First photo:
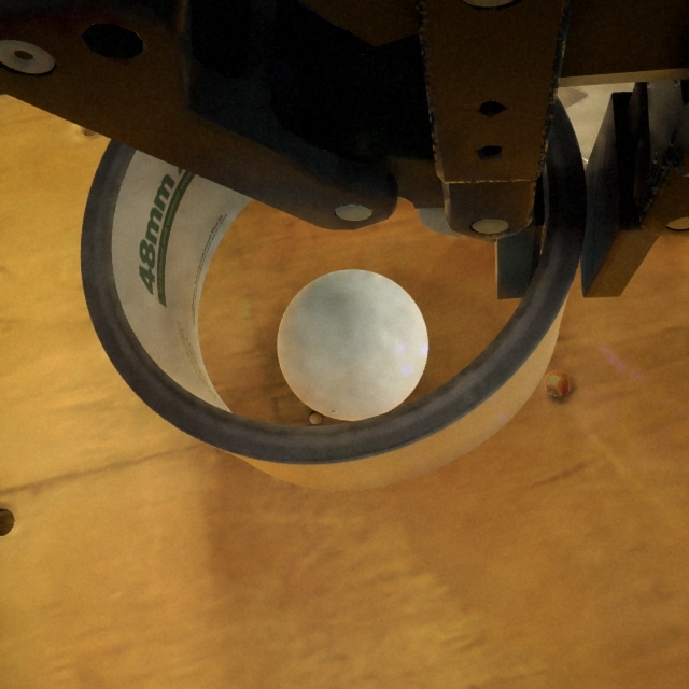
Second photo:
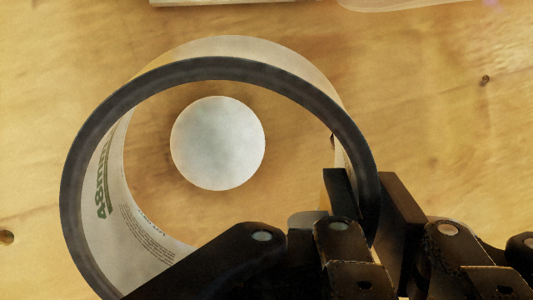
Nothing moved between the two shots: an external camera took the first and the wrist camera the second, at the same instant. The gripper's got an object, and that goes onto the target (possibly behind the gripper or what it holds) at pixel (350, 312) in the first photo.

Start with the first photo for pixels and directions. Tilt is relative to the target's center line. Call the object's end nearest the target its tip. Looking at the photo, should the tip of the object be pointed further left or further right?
It should be pointed further left.

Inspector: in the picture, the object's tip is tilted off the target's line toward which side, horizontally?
Right

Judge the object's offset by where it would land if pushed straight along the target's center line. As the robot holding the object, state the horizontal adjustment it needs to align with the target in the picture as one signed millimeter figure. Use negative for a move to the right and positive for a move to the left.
+2.0 mm

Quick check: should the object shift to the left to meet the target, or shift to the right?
It should shift to the left.

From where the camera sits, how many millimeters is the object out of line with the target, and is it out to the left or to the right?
2.0 mm, to the right

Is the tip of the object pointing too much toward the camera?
No
